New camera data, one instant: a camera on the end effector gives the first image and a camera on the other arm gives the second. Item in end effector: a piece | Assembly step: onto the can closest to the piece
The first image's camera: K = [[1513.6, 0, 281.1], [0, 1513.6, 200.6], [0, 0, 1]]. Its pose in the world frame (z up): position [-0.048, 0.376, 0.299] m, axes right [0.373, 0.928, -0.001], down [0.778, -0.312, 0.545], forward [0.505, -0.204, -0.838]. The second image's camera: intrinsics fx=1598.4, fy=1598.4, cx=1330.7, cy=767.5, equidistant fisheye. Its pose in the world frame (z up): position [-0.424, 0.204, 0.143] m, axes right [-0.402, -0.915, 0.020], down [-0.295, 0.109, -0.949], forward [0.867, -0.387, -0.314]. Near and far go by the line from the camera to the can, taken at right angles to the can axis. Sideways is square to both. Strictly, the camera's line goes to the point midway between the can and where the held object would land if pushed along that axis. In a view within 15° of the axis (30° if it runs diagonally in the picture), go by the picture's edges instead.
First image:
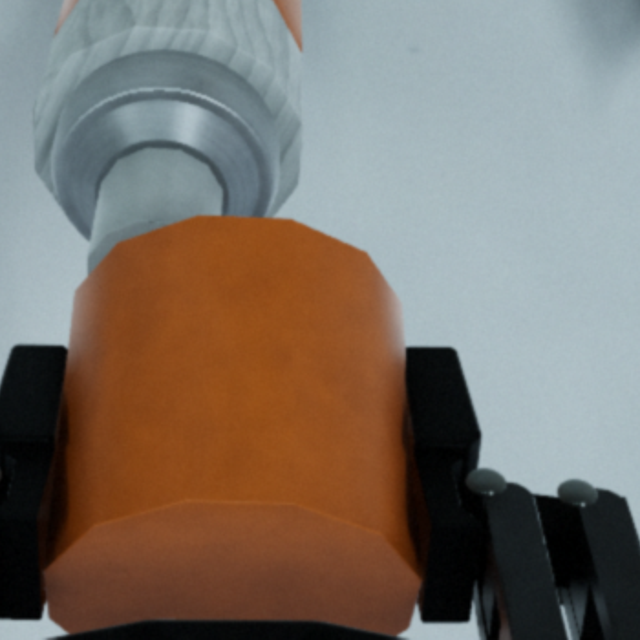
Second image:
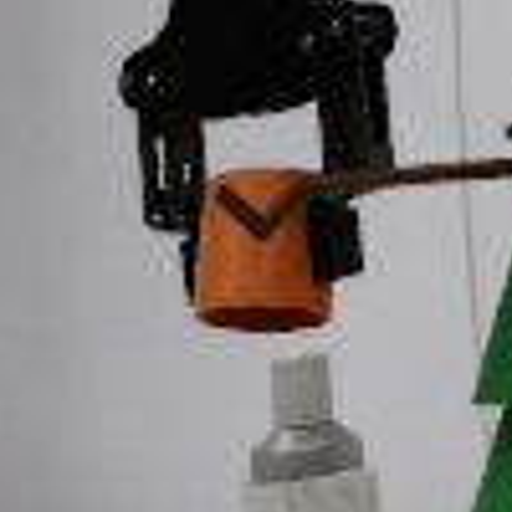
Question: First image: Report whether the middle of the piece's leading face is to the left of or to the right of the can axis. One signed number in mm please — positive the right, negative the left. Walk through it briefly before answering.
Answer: Leading end at (237, 322), can at (152, 275)
Gap along the axis ≈ 12.3 mm
Pushed straight on, it lands at (239, 267)
Its miss has a component of 86.5 px to the right
Scale that way ≈ 7.25 px/mm
Offset = 86.5 / 7.25 = 11.9 mm
=> 11.9
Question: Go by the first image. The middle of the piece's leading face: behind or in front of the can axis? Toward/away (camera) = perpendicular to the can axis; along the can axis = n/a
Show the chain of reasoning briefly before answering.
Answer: The first image: leading end at (237, 322), can at (152, 275)
The second image: leading end at (262, 319), can at (299, 357)
Let g be the gap along the axis, d the offset away from the first image's camera, and s the offset to the right in the first image
s ≈ 11.9 mm
In the first image it looks 4.7 mm out along the axis: 0.59 g + 0.81 d - 0.04 s = 4.7
In the second image it looks 12.5 mm out along the axis: 1.0 g + 0.02 d + 0.02 s = 12.5
Solving: g = 12.3 mm, d = -2.6 mm
=> In front
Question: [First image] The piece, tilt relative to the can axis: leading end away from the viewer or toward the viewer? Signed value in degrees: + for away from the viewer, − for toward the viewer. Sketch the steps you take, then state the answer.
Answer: Leading end at (237, 322)
30 mm back along its center line: (233, 524)
If it were straight, that would be at (230, 483)
The difference has a component of 46.6 px away from the viewer
At about 6.3 px/mm, that's 46.6 / 6.3 = 7.4 mm
Its back end leans asin(7.4 / 30) = 14° that way, so its leading end points toward the viewer
=> -14
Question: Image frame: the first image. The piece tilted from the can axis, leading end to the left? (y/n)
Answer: Yes
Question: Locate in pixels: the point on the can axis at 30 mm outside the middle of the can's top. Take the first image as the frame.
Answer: (134, 420)
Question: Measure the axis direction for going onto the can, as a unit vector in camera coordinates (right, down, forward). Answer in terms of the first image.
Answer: [0.00, -0.55, 0.84]
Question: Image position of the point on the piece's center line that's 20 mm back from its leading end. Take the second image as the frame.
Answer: (268, 252)
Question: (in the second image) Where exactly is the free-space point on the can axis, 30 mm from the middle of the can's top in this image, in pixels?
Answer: (294, 253)
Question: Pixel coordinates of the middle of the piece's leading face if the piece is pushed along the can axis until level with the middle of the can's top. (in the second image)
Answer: (264, 361)
